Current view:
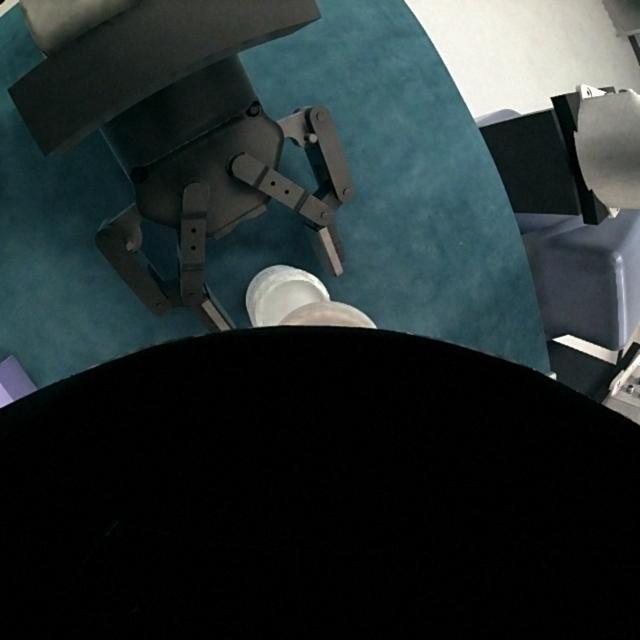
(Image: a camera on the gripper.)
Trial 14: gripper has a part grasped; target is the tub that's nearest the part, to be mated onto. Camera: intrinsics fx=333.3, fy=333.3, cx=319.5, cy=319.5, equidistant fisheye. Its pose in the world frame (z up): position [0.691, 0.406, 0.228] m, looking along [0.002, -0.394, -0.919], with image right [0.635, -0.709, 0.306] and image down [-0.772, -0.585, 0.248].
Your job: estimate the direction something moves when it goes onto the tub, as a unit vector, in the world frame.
[0.00, 0.00, -1.00]
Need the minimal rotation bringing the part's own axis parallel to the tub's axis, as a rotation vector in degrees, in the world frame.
[11, 15, 0]
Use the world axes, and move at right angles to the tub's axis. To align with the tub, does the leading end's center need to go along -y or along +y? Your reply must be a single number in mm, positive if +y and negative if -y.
11
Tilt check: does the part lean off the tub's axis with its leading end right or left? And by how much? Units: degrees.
Right, 19°
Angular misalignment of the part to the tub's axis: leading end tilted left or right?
Right
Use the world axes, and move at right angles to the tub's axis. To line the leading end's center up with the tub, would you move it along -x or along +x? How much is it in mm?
+x, 5 mm
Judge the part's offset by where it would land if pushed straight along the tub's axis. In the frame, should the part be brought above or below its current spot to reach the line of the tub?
Above
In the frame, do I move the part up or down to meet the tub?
up
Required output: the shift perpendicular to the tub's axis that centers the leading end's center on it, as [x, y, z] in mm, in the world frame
[5.3, 11.4, 0.0]
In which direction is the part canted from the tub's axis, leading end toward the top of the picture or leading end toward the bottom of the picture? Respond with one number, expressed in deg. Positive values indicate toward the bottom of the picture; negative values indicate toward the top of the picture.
-4
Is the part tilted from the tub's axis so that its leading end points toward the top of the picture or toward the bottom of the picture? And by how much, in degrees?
Up, 4°
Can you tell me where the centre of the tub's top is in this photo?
(295, 314)
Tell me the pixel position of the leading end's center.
(326, 357)
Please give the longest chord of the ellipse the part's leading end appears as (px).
116 px
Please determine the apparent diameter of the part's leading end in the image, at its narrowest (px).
105 px
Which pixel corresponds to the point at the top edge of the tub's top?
(294, 276)
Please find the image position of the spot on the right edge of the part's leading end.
(384, 358)
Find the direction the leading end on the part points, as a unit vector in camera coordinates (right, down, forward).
[0.02, -0.32, 0.95]
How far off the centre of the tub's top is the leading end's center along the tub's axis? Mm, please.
40 mm
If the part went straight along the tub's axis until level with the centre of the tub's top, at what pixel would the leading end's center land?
(304, 333)
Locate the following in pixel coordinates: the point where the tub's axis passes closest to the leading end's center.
(316, 335)
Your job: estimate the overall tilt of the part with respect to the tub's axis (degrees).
19°
